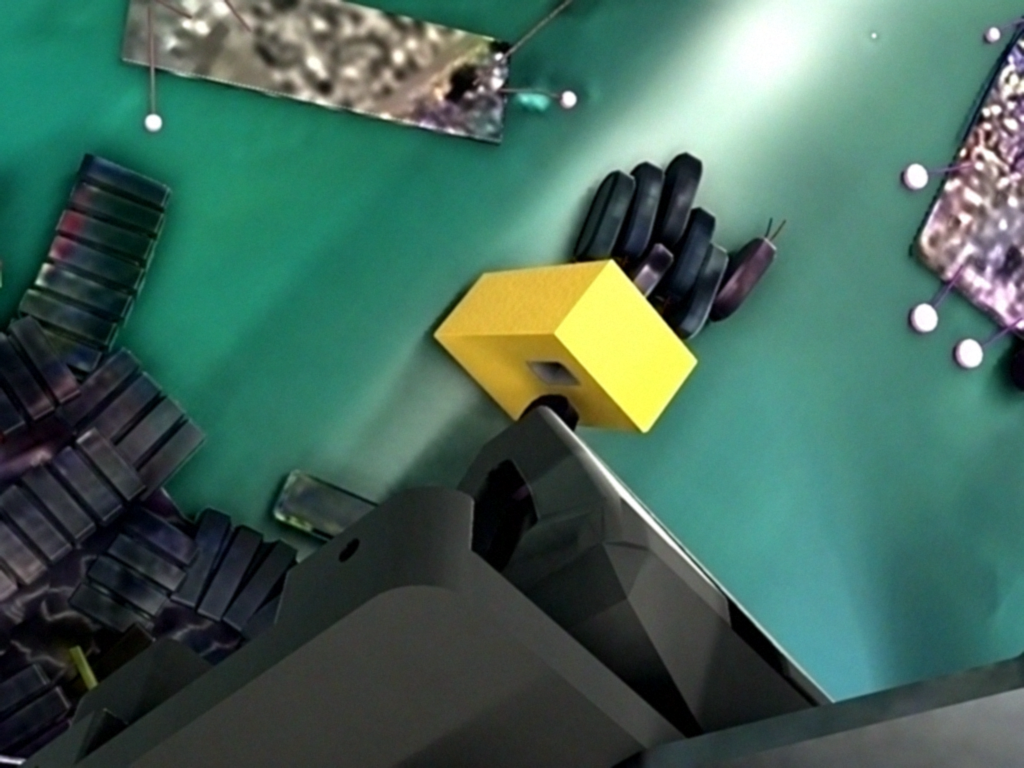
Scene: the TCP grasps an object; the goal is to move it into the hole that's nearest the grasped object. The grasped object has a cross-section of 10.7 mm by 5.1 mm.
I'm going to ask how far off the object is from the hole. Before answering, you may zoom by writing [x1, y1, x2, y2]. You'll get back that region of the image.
[490, 330, 640, 480]
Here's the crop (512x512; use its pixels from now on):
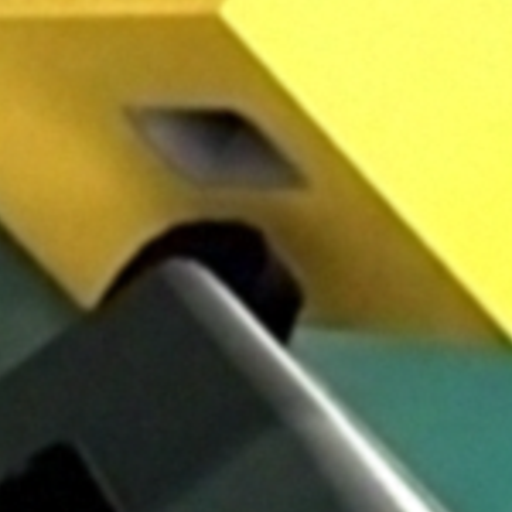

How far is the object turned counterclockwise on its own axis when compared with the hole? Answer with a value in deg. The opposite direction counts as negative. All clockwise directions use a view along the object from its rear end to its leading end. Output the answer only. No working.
-7

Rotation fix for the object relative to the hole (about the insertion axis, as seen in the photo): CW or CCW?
CCW

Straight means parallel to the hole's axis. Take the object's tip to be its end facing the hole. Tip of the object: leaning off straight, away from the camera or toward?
Away

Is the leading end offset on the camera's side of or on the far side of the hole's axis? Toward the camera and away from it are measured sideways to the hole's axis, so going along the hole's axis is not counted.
Far side
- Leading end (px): [248, 239]
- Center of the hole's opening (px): [214, 147]
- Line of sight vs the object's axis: 68°
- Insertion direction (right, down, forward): [0.58, -0.74, 0.33]
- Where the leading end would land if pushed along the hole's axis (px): [260, 223]
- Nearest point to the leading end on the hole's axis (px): [202, 163]
